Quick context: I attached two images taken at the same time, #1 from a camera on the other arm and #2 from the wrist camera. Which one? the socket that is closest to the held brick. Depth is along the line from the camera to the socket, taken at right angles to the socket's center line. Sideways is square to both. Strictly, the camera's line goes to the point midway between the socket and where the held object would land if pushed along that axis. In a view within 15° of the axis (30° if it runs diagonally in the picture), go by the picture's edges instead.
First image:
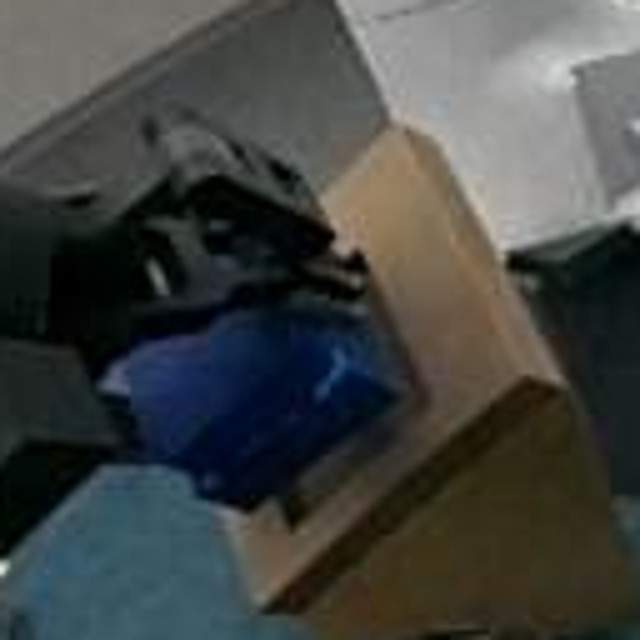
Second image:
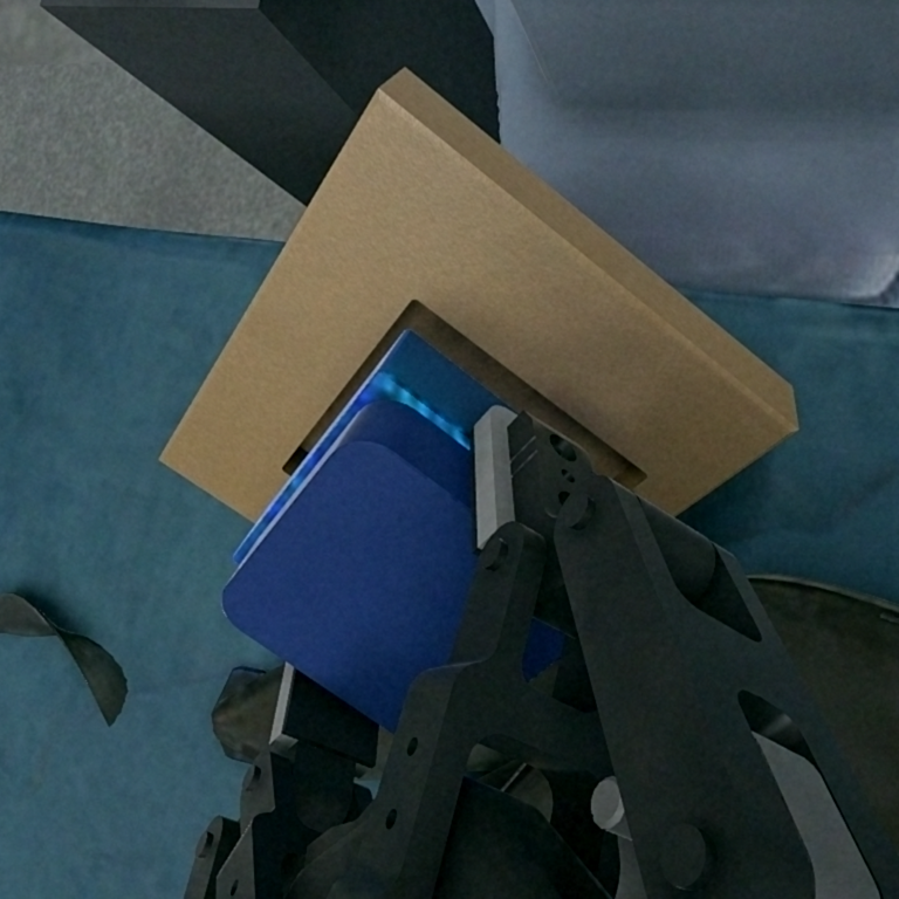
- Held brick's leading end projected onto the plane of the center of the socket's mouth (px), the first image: [323, 388]
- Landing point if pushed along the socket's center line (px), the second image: [451, 472]
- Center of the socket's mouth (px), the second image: [451, 472]
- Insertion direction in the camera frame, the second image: [0.25, -0.59, 0.77]
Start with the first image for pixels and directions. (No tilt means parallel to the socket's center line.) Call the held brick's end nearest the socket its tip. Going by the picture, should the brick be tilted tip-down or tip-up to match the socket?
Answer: tip-up
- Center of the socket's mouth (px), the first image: [323, 389]
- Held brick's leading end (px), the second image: [439, 501]
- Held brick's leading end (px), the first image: [295, 382]
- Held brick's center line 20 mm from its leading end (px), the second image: [421, 550]
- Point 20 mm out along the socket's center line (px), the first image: [273, 377]
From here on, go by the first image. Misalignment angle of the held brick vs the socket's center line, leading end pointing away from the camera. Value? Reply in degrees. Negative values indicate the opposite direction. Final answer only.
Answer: 4
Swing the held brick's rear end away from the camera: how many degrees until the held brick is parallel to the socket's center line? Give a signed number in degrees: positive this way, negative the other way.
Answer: 4
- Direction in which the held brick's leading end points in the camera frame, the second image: [0.20, -0.48, 0.85]
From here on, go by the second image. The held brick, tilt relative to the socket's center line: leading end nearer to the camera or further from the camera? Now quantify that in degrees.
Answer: Further, 9°
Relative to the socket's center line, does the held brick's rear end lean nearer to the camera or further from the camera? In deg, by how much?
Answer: Nearer, 9°
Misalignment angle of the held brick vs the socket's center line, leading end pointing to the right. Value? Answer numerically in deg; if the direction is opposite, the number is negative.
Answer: 0
